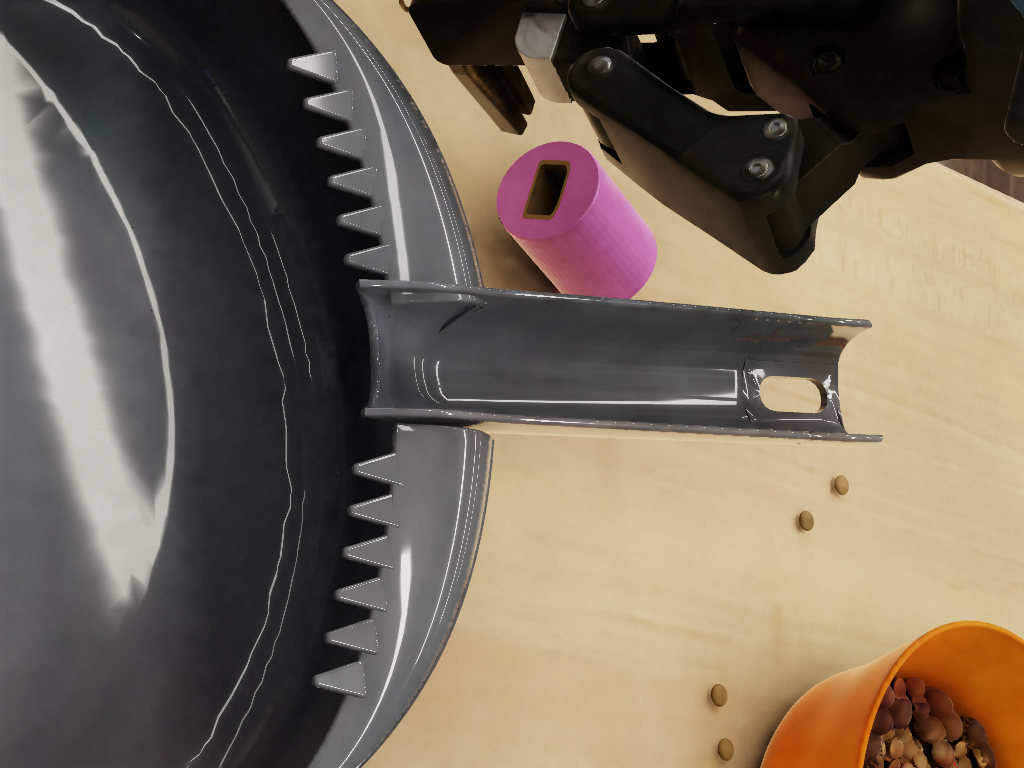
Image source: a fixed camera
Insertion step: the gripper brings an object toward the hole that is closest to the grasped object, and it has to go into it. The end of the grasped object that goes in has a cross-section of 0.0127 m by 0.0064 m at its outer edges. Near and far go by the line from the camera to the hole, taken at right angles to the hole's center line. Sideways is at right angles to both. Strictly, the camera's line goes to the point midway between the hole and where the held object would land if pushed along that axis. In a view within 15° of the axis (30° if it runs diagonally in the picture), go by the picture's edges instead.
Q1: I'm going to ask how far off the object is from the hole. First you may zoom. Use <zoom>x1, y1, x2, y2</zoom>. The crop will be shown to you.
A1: <zoom>450, 40, 700, 290</zoom>
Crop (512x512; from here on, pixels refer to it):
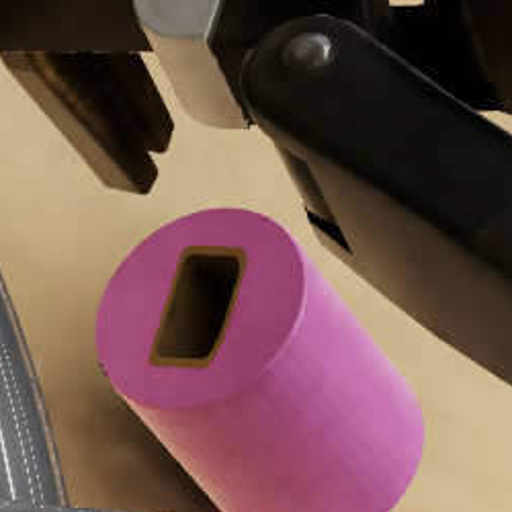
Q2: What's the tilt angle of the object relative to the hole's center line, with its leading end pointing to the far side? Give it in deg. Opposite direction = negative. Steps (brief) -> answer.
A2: Leading end at (141, 163)
20 mm back along its center line: (87, 69)
If it were straight, that would be at (67, 71)
The difference has a component of 10.1 px to the near side
At about 6.5 px/mm, that's 10.1 / 6.5 = 1.6 mm
Its tail end leans asin(1.6 / 20) = 5° that way, so its leading end points to the far side
=> 5
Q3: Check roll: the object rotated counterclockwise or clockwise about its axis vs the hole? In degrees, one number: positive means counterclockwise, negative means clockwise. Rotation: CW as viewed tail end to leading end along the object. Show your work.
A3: Across its leading end, its midline runs from (126, 196) to (157, 130)
Matched to the hole, that would run from (130, 197) to (152, 129)
So it's rolled about 7° clockwise
=> -7
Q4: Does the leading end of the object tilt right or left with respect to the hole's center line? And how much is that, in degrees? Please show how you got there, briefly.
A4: Leading end at (141, 163)
20 mm back along its center line: (87, 69)
If it were straight, that would be at (67, 71)
The difference has a component of 16.7 px right
At about 8.85 px/mm, that's 16.7 / 8.85 = 1.9 mm
Its tail end leans asin(1.9 / 20) = 5° that way, so its leading end points left
=> left, 5 deg
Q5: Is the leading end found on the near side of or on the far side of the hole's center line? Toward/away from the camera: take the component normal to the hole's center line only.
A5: near side
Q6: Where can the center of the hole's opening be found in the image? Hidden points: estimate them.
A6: (198, 306)
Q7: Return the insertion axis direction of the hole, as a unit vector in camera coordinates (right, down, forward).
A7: [0.42, 0.44, 0.79]
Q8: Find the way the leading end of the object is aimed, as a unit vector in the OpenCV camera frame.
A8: [0.31, 0.45, 0.84]
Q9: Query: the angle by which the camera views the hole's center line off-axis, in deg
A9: 40 deg
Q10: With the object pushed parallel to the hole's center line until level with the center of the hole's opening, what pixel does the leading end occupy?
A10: (253, 302)
